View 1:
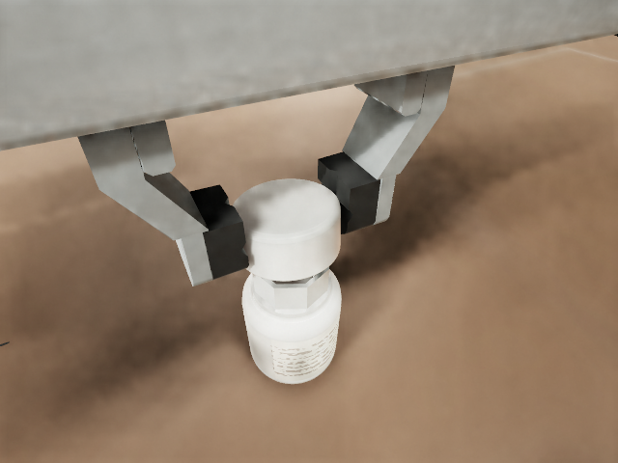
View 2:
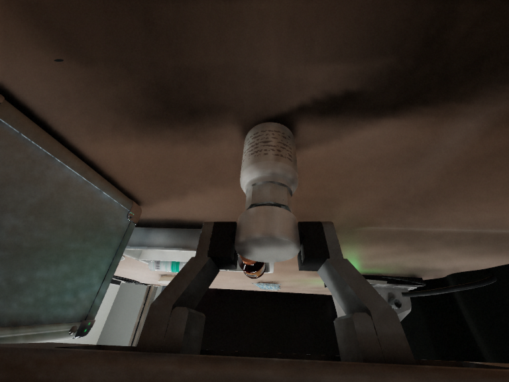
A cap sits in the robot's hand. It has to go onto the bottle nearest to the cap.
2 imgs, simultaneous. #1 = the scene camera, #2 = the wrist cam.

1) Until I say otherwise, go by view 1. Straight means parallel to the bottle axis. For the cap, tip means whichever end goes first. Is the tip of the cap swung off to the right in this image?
Yes.
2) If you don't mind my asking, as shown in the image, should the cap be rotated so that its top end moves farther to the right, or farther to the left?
Its top end should move 3.0° farther to the right.
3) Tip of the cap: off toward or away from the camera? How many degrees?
Toward, 8.4°
